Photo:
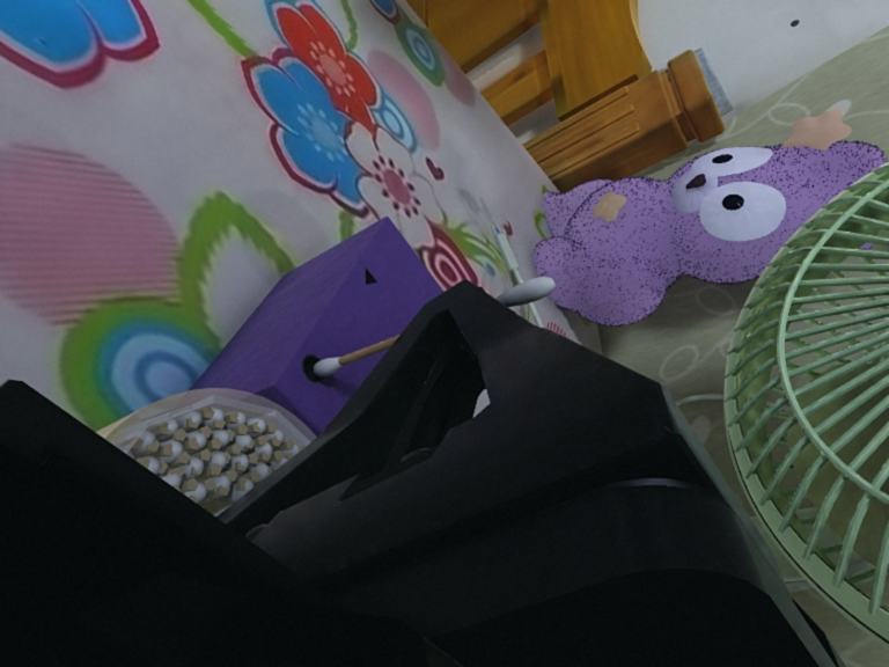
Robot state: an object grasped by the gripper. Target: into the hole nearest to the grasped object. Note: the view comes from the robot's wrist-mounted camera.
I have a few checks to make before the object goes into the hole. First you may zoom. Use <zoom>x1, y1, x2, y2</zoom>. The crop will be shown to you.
<zoom>270, 310, 410, 450</zoom>
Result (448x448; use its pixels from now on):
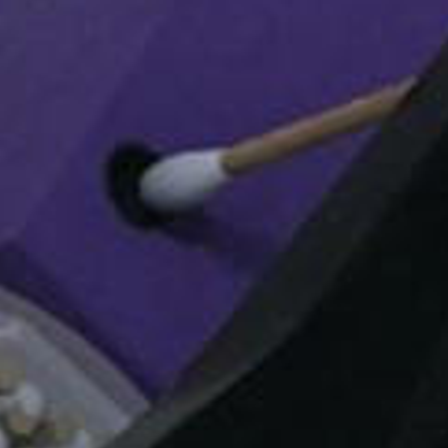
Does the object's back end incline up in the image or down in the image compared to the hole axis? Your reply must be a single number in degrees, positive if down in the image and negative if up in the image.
2
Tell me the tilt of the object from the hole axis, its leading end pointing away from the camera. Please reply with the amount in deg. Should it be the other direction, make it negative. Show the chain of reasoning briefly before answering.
If it were straight, the object would be seen about 46° from end-on
It's seen about 41° from end-on
Its back end leans 46 - 41 = 5° toward the camera, so its leading end points away from the camera
=> 5
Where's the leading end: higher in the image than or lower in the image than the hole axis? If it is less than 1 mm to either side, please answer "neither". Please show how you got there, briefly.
Leading end at [147, 194], hole at [141, 186]
Gap along the axis ≈ 0.5 mm
Pushed straight in, it lands at [142, 196]
Its miss has a component of 9.3 px down in the image
Scale that way ≈ 12.98 px/mm
Offset = 9.3 / 12.98 = 0.7 mm
=> neither
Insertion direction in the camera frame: [-0.80, 0.32, 0.51]
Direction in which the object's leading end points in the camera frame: [-0.77, 0.27, 0.58]
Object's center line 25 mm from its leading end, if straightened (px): [391, 90]
